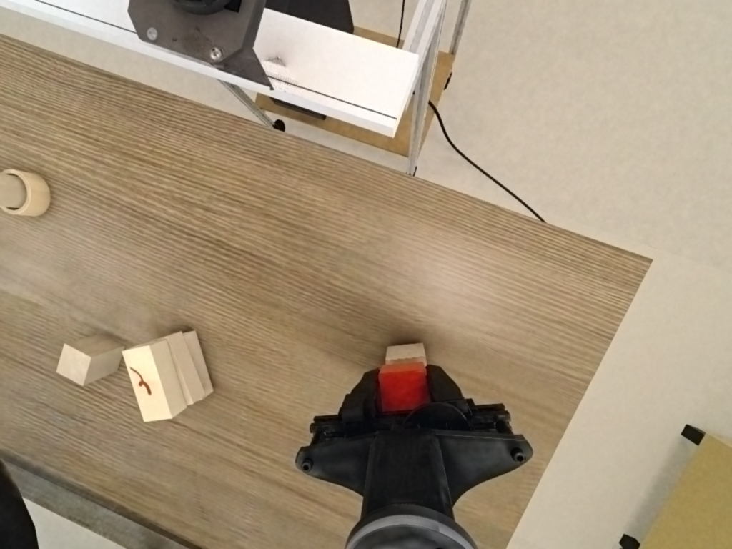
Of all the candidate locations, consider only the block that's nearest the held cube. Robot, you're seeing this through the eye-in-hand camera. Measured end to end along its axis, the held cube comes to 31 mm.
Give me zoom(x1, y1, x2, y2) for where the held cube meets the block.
zoom(340, 330, 450, 440)
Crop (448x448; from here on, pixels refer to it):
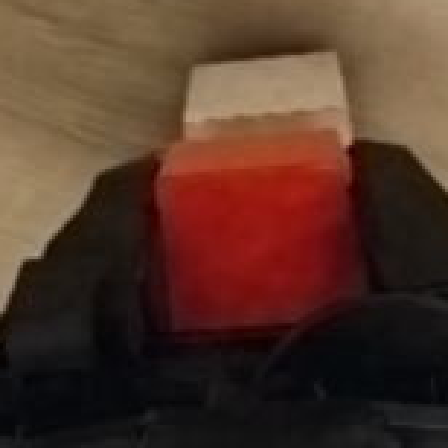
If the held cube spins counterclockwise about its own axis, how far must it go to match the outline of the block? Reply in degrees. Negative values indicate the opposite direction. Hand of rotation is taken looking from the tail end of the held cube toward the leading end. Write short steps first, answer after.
Across its leading end, its midline runs from (180, 224) to (350, 211)
Matched to the block, that would run from (180, 225) to (350, 210)
So it's rolled about 1° clockwise
=> 1
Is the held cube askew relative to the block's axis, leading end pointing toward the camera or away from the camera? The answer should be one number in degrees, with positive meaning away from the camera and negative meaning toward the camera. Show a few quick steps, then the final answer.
Leading end at (264, 218)
30 mm back along its center line: (262, 268)
If it were straight, that would be at (268, 318)
The difference has a component of 46.8 px toward the camera
At about 6.5 px/mm, that's 46.8 / 6.5 = 7.2 mm
Its tail end leans asin(7.2 / 30) = 14° that way, so its leading end points away from the camera
=> 14
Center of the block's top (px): (275, 188)
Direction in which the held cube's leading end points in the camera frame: [0.15, 0.15, 0.98]
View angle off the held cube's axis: 13°
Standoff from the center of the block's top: 11.3 mm
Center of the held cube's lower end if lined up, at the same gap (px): (277, 218)
